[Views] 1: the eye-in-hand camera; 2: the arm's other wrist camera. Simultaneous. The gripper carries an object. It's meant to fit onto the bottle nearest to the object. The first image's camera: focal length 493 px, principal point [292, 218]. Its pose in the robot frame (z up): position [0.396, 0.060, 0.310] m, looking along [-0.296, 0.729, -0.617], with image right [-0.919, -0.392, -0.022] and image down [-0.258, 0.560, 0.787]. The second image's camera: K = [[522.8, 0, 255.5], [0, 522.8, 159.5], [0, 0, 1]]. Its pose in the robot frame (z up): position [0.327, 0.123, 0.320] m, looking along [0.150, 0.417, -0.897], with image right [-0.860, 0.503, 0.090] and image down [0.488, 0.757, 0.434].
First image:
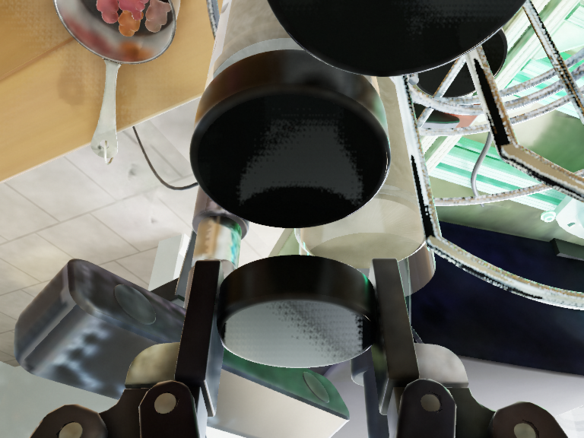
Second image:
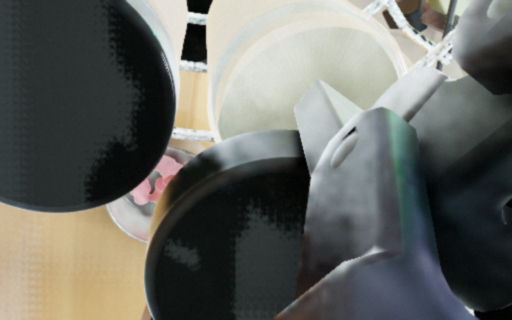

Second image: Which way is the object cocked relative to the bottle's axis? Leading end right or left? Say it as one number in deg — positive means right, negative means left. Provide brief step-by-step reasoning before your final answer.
Leading end at [272, 241]
10 mm back along its center line: [279, 274]
If it were straight, that would be at [279, 275]
The difference has a component of 0.2 px right
At about 5.92 px/mm, that's 0.2 / 5.92 = 0.0 mm
Its back end leans asin(0.0 / 10) = 0° that way
Answer: 0
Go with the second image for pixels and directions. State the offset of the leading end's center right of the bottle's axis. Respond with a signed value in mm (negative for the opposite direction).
-15.6
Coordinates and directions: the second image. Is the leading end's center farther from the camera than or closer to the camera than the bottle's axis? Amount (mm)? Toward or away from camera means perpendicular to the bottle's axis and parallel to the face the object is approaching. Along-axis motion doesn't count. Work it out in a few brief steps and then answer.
The second image: leading end at [272, 241], bottle at [312, 110]
The first image: leading end at [296, 297], bottle at [363, 237]
Let g be the gap along the axis, d the offset away from the second image's camera, and s the offset to the right in the second image
s ≈ -15.6 mm
In the second image it looks 17.8 mm out along the axis: 0.4 g + 0.9 d + 0.17 s = 17.8
In the first image it looks 16.1 mm out along the axis: 0.81 g + 0.42 d + 0.41 s = 16.1
Solving: g = 20.8 mm, d = 13.5 mm
Answer: Farther, 13.5 mm
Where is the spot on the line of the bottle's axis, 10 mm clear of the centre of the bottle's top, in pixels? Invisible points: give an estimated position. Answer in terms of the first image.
[365, 264]
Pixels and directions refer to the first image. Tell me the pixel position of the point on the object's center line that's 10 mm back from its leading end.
[296, 329]
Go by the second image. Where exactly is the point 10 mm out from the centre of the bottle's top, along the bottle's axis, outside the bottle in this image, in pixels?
[322, 128]
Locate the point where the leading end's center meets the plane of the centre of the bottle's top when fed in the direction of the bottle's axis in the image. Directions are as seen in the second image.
[261, 187]
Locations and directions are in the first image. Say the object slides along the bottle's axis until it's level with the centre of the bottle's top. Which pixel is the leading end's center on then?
[297, 240]
